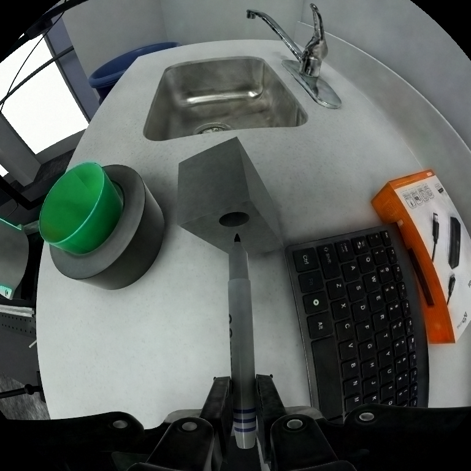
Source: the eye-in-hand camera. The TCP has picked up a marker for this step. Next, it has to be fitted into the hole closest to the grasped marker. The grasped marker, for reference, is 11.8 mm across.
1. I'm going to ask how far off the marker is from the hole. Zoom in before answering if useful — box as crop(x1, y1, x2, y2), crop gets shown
crop(180, 190, 300, 310)
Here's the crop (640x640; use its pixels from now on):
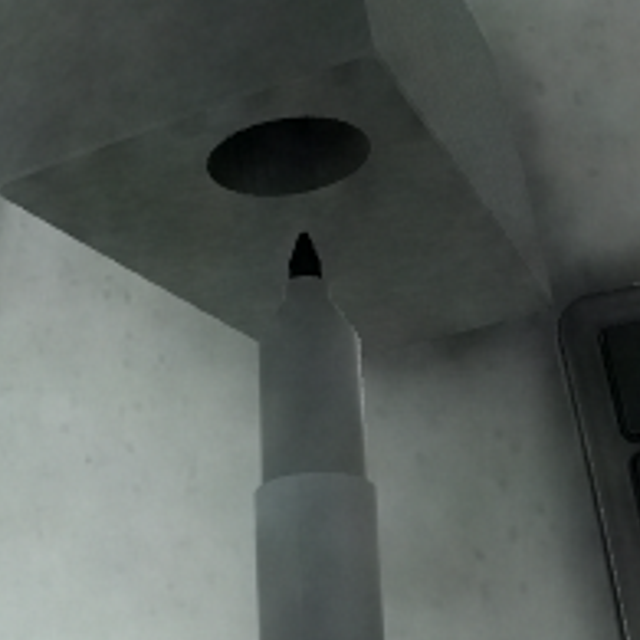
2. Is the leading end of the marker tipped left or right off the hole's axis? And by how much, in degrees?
5° right
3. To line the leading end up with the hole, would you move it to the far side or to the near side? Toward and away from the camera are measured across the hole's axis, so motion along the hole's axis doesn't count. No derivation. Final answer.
Near side
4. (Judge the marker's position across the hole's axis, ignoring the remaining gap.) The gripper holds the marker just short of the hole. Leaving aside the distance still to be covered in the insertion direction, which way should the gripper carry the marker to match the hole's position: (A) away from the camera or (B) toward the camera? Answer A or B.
B
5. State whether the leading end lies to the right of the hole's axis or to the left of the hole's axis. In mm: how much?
0.4 mm right
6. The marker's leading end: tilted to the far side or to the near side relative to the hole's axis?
Far side
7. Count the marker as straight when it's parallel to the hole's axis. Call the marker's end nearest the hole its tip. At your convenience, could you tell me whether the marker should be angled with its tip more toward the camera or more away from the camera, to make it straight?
Toward
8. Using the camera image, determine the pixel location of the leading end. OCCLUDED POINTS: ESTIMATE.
(303, 231)
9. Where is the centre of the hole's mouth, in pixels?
(289, 158)
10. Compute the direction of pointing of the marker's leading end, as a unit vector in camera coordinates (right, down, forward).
[-0.03, -0.84, 0.54]
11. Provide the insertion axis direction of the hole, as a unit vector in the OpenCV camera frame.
[-0.13, -0.91, 0.39]
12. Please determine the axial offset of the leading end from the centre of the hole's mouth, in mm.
4.4
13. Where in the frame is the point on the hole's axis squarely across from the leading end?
(294, 197)
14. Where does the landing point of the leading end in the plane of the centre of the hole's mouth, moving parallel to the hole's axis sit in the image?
(298, 195)
